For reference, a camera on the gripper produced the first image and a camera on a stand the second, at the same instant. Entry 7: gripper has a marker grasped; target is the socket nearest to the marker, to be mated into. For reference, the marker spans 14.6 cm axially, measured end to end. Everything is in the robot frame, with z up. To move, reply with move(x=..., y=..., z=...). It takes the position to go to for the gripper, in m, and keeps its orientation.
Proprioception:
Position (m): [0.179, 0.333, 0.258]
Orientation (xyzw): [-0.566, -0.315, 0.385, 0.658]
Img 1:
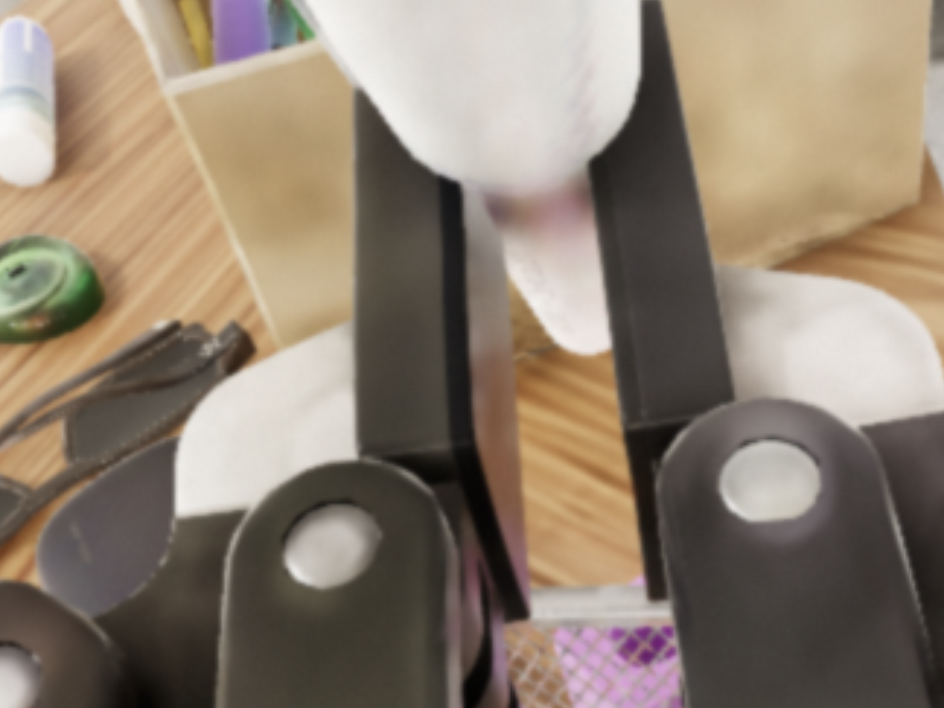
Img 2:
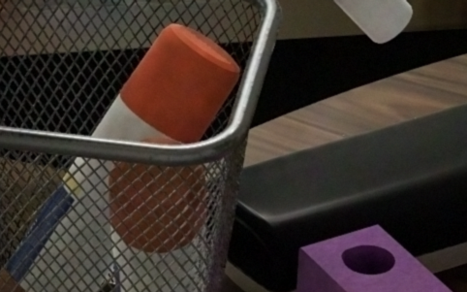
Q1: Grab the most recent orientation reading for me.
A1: [-0.566, -0.315, 0.385, 0.658]
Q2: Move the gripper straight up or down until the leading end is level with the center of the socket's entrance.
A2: move(x=0.179, y=0.333, z=0.182)
